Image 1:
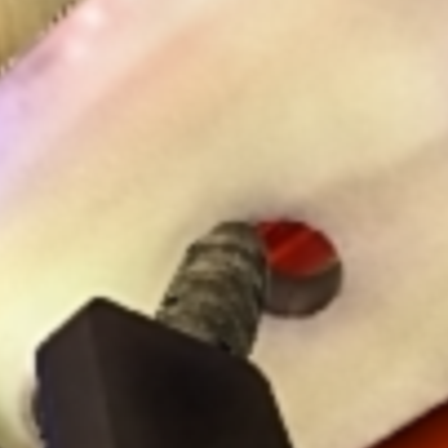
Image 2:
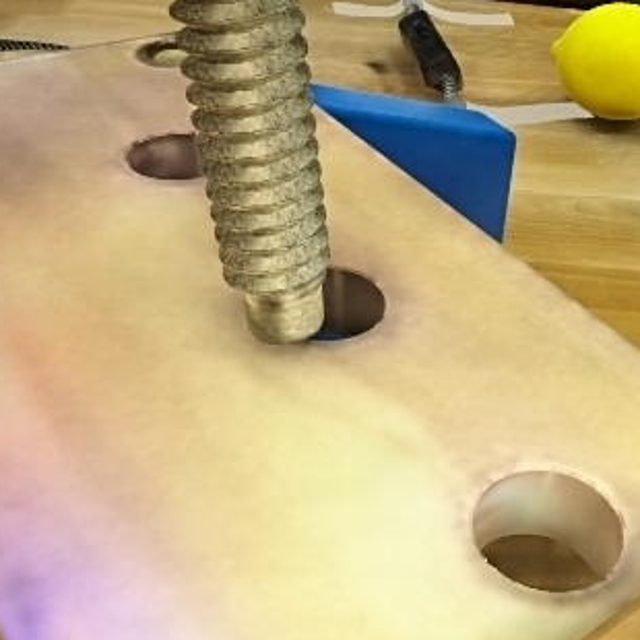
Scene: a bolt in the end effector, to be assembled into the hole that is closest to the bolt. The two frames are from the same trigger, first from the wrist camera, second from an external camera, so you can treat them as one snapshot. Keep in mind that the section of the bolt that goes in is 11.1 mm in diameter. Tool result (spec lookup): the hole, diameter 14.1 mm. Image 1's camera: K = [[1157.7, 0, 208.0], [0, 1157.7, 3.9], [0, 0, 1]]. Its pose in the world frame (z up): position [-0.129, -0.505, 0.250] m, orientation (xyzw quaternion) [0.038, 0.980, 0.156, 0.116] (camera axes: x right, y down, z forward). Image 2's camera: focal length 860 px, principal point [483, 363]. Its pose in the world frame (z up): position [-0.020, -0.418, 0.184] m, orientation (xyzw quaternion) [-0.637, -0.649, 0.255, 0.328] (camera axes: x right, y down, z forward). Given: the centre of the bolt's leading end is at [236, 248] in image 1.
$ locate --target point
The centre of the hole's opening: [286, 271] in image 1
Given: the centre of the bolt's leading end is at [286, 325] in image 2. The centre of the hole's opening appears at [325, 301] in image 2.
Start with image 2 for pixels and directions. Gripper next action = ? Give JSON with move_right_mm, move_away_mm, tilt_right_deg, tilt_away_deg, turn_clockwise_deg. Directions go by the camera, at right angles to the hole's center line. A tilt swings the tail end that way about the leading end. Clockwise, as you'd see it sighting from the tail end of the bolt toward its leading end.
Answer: {"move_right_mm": 4.5, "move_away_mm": 5.4, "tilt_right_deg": 4, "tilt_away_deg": -2, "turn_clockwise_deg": 0}
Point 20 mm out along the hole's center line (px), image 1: [259, 364]
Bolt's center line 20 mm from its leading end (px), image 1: [205, 326]
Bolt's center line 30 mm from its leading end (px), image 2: [244, 59]
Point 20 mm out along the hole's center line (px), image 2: [322, 147]
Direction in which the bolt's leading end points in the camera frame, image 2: [-0.02, 0.77, 0.64]
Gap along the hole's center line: 1 mm
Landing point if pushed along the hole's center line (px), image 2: [287, 331]
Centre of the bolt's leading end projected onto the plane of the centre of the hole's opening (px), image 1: [237, 245]
